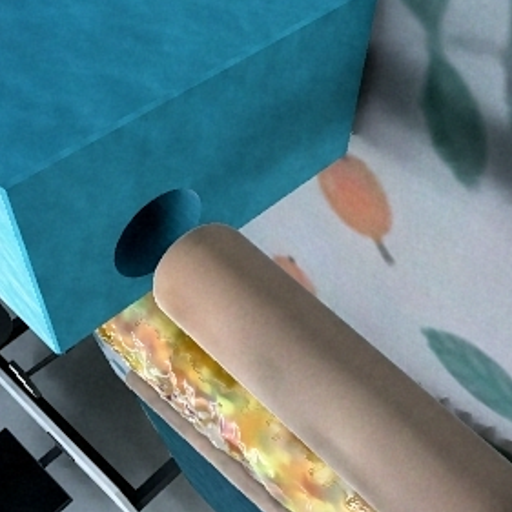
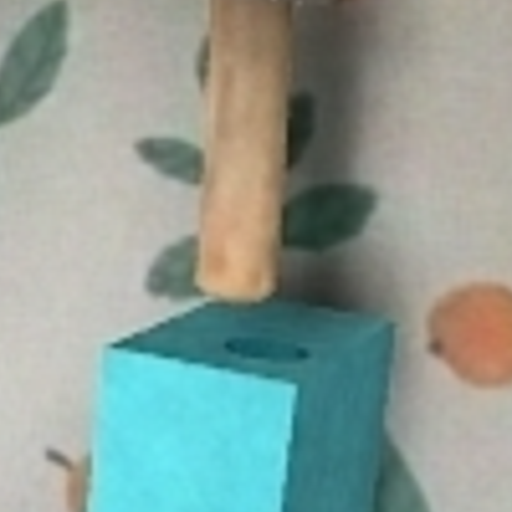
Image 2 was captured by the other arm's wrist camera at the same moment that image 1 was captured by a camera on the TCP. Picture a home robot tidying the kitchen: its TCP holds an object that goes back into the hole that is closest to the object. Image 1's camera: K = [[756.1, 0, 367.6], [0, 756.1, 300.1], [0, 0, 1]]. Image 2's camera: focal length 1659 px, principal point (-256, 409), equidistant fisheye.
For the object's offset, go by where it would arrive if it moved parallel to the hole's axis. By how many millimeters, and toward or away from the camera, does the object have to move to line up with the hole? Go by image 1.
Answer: 7.3 mm away from the camera.
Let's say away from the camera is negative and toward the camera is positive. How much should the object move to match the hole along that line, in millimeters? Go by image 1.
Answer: -7.3 mm
